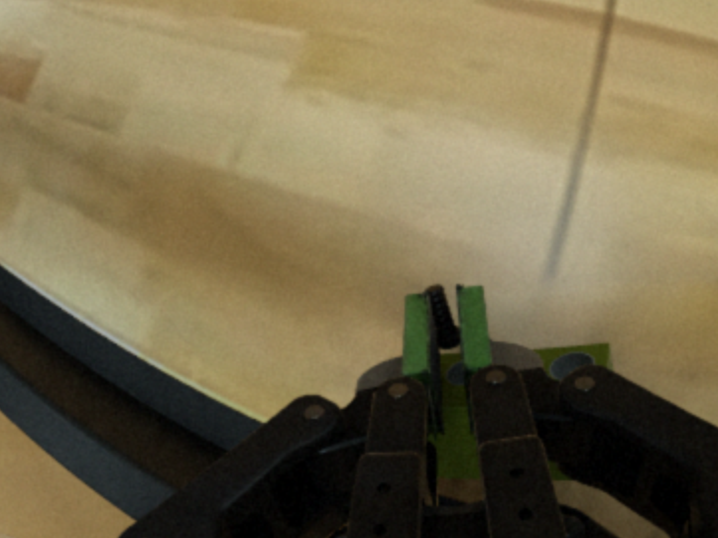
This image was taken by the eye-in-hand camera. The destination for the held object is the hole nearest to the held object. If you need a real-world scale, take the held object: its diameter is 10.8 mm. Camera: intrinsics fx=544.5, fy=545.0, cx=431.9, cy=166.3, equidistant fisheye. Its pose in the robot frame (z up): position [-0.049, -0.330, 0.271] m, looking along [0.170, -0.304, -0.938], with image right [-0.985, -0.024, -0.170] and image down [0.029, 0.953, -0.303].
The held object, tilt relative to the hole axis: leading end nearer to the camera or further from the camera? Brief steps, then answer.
Leading end at (451, 344)
10 mm back along its center line: (442, 316)
If it were straight, that would be at (442, 317)
The difference has a component of 1.4 px further from the camera
At about 1.6 px/mm, that's 1.4 / 1.6 = 0.9 mm
Its back end leans asin(0.9 / 10) = 5° that way, so its leading end points nearer to the camera
=> nearer
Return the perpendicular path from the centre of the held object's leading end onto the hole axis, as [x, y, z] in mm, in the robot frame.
[-2.1, -0.4, 0.1]
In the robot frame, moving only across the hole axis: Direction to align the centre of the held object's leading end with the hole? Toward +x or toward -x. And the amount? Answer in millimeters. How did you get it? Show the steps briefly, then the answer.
Move to the right ≈ 2.1 mm, along [-0.94, -0.32, -0.13]
Move further from the camera ≈ -0.5 mm, along [0.28, -0.48, -0.83]
x: 2.1 × -0.94 + -0.5 × 0.28 = -2.1 mm
=> -x, 2.1 mm
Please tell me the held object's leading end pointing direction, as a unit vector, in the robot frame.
[-0.22, 0.86, -0.47]
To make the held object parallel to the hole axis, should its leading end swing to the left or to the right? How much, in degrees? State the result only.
0 degrees
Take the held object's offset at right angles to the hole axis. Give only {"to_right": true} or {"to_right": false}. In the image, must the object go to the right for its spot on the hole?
{"to_right": true}
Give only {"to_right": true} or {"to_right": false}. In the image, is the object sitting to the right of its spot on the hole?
{"to_right": false}
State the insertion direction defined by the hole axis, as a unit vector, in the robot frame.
[-0.20, 0.82, -0.54]
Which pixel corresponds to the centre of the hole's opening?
(466, 371)
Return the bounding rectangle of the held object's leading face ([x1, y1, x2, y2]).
[436, 337, 466, 352]
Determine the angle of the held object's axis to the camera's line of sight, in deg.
63 degrees
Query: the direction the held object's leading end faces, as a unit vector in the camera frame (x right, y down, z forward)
[0.28, 0.95, 0.14]
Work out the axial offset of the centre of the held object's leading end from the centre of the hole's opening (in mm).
10.9 mm
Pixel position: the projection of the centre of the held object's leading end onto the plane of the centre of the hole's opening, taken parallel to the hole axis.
(460, 372)
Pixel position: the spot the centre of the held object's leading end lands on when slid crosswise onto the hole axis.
(458, 343)
